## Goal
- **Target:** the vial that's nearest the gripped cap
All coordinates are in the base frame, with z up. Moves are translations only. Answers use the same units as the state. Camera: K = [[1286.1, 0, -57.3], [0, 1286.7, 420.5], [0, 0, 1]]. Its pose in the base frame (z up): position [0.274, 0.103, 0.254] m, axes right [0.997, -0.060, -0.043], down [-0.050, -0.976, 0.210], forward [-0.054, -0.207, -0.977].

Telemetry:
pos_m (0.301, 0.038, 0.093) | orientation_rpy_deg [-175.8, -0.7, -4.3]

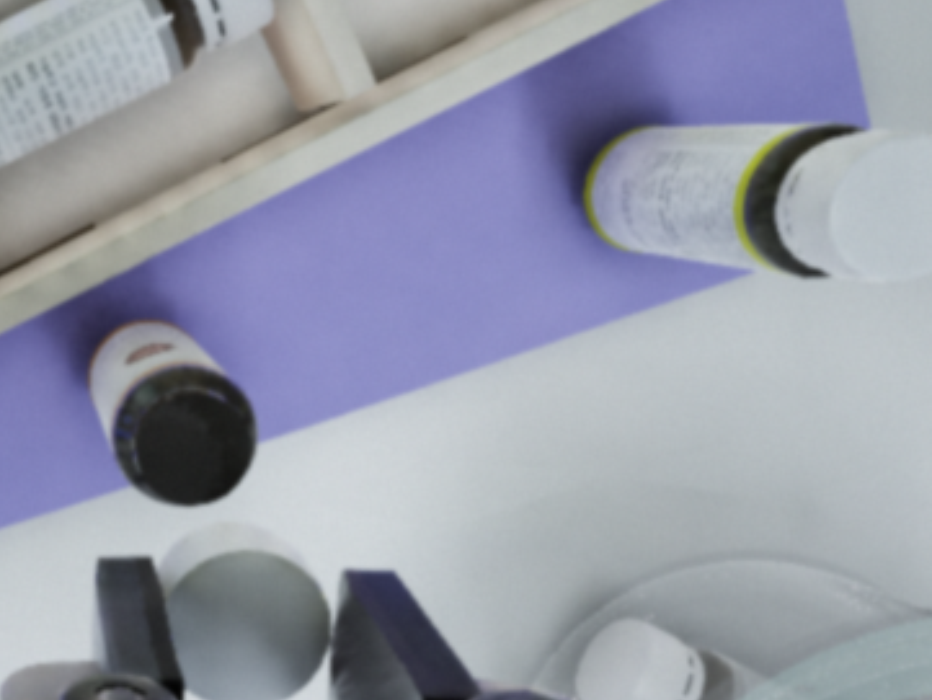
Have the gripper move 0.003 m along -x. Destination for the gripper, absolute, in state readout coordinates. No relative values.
(0.298, 0.038, 0.093)

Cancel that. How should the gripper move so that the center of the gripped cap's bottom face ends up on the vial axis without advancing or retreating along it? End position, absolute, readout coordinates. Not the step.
(0.302, 0.049, 0.093)

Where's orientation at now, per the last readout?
[-175.8, -0.7, -4.3]
